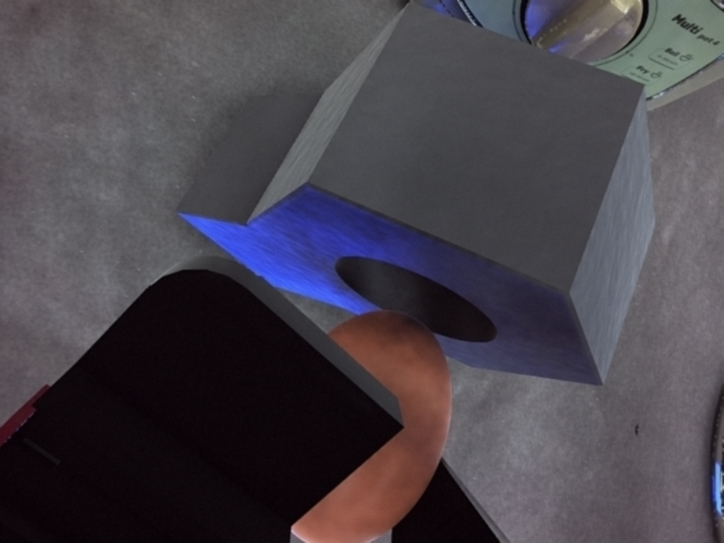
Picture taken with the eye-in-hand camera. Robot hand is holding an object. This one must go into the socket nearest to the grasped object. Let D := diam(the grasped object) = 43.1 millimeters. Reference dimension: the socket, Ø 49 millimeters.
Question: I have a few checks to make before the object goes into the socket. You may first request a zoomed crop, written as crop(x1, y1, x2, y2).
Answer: crop(150, 143, 550, 543)
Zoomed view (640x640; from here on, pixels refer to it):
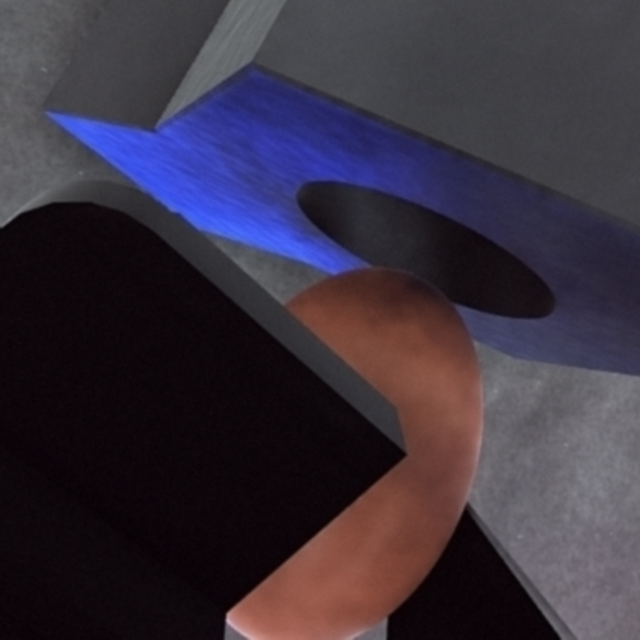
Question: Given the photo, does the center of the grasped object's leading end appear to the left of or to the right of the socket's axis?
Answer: right
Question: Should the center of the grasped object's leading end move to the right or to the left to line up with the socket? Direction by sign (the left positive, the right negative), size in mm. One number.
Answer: 0.9
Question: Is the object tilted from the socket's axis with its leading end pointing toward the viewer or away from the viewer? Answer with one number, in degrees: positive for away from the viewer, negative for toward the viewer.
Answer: 4
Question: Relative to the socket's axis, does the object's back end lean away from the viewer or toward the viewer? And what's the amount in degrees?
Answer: toward, 4°
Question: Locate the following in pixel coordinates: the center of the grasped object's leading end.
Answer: [414, 279]
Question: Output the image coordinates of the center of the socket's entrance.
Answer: [420, 254]
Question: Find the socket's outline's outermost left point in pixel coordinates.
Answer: [295, 196]
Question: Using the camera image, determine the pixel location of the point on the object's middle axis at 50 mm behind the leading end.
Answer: [284, 563]
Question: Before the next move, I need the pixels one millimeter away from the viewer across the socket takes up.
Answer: 1.5
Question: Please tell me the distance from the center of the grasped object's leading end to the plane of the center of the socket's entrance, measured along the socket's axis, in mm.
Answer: 4.6 mm
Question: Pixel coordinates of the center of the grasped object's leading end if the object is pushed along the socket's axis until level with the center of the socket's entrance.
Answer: [425, 256]
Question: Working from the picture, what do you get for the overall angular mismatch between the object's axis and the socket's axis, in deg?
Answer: 4°
